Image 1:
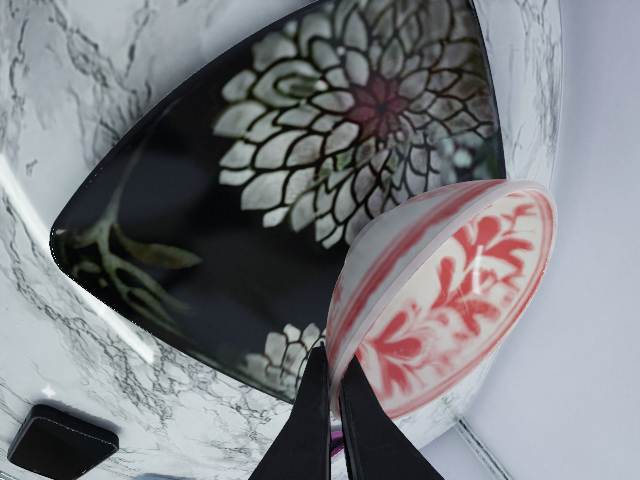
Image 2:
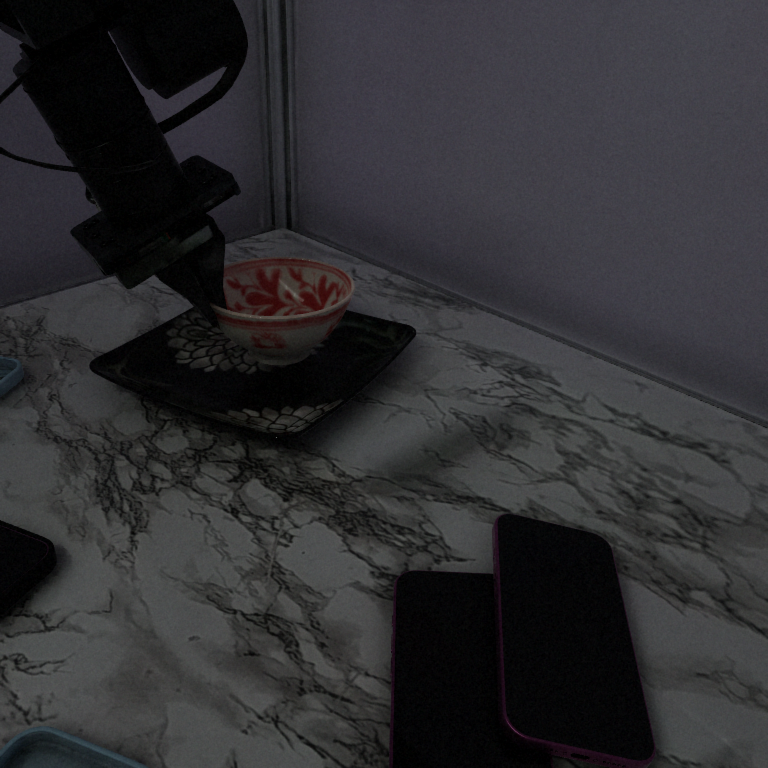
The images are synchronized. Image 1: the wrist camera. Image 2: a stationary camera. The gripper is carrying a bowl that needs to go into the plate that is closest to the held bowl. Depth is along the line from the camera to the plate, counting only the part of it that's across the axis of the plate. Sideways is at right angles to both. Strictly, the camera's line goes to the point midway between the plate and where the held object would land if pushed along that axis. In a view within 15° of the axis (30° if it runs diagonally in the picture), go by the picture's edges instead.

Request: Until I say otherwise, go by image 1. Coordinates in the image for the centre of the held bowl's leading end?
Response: (387, 254)
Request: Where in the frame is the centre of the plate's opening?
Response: (368, 242)
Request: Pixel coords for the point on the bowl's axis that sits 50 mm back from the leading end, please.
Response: (458, 319)
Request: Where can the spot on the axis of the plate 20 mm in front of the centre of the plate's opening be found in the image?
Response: (394, 266)
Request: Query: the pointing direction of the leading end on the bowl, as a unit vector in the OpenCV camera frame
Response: [-0.42, -0.48, 0.77]
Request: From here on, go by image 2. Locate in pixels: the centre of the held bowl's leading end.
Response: (280, 351)
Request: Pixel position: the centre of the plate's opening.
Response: (261, 349)
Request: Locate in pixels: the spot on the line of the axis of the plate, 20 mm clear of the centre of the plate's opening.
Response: (260, 327)
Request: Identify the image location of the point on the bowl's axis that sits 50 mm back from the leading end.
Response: (277, 292)
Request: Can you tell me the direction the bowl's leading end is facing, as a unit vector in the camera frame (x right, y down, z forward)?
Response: [-0.03, 0.86, 0.50]
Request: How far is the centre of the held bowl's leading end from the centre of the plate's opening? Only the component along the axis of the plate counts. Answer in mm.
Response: 0.5 mm
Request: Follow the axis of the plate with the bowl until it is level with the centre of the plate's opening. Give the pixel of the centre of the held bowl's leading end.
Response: (280, 351)
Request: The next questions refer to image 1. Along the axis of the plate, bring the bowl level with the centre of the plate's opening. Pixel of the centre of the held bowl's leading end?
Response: (387, 253)
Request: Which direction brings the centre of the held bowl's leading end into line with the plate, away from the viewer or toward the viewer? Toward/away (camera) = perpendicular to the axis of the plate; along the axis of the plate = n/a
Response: toward
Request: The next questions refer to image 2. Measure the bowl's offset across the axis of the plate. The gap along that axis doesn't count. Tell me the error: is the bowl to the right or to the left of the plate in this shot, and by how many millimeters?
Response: To the right, 14.5 millimeters
